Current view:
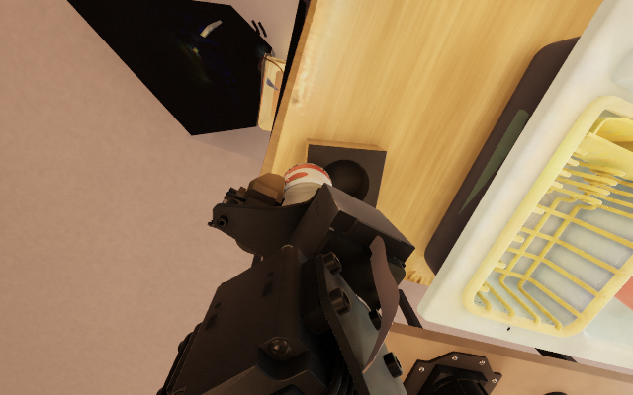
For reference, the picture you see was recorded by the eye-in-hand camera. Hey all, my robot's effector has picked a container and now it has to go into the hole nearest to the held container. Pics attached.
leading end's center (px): (306, 188)
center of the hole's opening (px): (342, 185)
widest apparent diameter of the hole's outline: 54 px
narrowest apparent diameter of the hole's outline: 49 px
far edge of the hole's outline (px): (349, 208)
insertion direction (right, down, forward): [-0.08, -0.36, 0.93]
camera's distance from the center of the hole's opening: 23.7 cm
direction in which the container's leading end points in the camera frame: [-0.05, -0.35, 0.94]
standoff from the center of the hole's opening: 2.1 mm
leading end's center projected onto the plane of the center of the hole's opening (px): (306, 187)
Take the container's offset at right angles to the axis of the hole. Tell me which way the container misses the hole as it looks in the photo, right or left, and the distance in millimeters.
Left, 31.4 millimeters
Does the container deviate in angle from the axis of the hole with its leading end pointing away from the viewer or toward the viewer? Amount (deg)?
away, 1.3°
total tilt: 1.6°
